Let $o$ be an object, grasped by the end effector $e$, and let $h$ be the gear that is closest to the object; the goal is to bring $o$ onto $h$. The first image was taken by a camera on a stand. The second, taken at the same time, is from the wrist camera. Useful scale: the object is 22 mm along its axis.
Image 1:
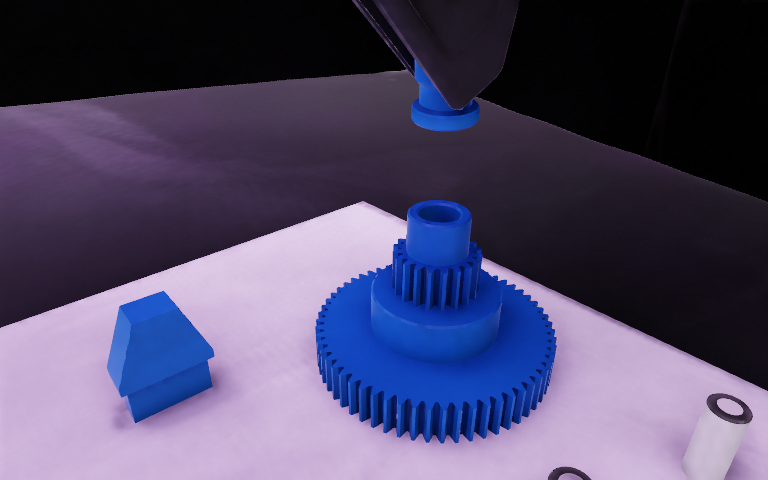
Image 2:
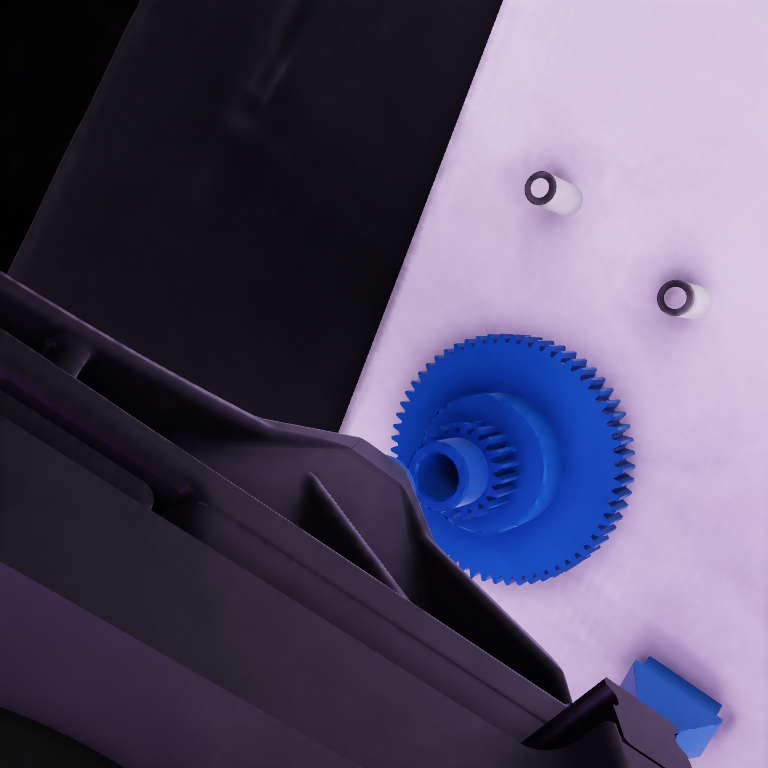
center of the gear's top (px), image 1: [439, 212]
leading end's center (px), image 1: [444, 119]
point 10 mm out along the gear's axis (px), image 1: [442, 172]
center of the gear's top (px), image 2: [436, 476]
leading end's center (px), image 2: [382, 491]
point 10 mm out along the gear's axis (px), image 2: [413, 482]
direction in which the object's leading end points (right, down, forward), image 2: [0.43, -0.01, 0.90]
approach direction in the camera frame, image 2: [0.53, -0.03, 0.85]
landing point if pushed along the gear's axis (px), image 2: [436, 477]
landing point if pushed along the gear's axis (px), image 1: [438, 212]

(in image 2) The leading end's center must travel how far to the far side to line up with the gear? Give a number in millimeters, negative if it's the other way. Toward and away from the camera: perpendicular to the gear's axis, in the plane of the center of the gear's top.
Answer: 0.1

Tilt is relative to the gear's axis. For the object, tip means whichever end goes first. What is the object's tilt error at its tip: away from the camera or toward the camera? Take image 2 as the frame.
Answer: The tip is off by 6° away from the camera.

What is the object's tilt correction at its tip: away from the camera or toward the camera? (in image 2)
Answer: The tip needs 6° toward the camera.
